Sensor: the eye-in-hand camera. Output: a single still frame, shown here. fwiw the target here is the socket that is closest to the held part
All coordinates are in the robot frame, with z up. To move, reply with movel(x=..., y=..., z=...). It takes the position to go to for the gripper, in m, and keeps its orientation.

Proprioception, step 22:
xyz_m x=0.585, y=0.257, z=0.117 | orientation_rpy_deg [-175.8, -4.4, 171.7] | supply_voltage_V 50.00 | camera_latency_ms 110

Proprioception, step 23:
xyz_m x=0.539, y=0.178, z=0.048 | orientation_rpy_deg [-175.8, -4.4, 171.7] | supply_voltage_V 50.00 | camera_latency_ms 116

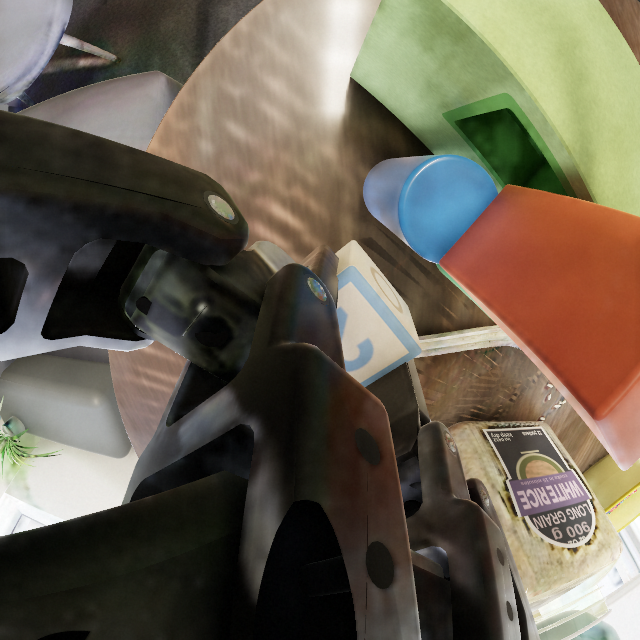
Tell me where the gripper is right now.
x=0.539, y=0.178, z=0.048
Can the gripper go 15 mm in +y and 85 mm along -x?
movel(x=0.454, y=0.193, z=0.048)
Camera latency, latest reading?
116 ms
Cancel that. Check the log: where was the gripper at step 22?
x=0.585, y=0.257, z=0.117
